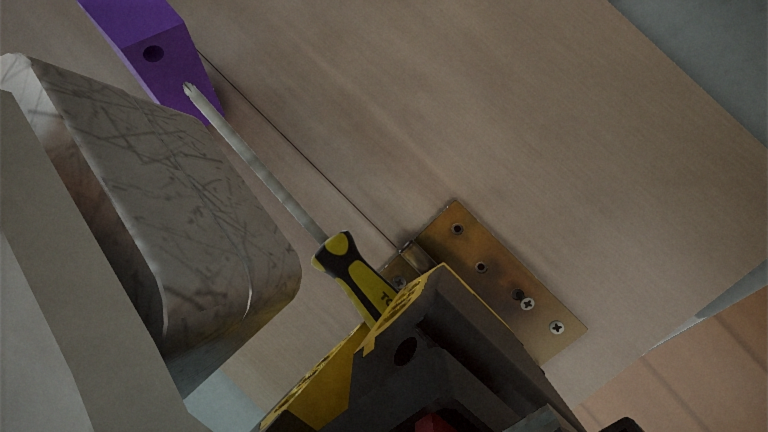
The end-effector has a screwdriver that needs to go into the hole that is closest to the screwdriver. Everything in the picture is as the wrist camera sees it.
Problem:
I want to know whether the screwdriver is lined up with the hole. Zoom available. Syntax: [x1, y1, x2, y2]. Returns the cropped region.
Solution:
[110, 30, 250, 170]
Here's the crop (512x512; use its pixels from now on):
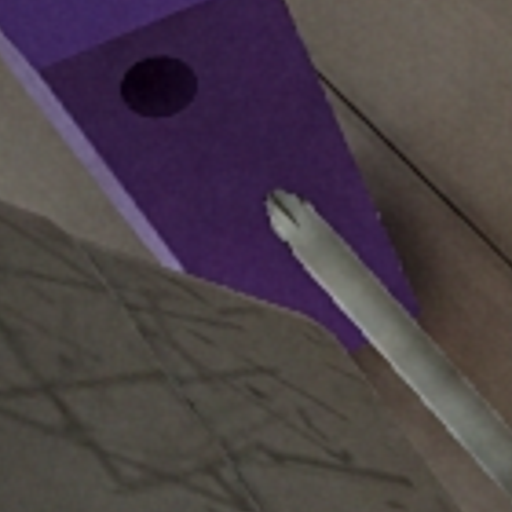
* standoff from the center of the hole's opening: 16.2 mm
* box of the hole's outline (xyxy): [120, 56, 197, 117]
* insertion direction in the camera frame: [-0.66, -0.75, 0.04]
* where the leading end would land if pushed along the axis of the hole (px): [182, 92]
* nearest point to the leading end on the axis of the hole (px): [250, 191]
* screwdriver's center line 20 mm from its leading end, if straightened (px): [382, 320]
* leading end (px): [271, 194]

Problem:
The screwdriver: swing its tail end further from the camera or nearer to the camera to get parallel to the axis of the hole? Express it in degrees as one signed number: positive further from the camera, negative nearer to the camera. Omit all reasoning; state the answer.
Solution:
-0.6
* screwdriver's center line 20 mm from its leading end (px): [383, 321]
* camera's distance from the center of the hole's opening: 17.5 cm
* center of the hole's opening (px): [159, 87]

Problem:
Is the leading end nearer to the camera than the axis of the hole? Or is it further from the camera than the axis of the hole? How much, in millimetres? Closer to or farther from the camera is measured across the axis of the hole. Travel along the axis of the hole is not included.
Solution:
2.1 mm further

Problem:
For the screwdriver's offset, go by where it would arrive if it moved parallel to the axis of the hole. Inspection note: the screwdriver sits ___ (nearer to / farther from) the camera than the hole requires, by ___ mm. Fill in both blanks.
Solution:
Farther from, 2.1 mm
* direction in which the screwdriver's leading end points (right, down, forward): [-0.67, -0.75, 0.03]
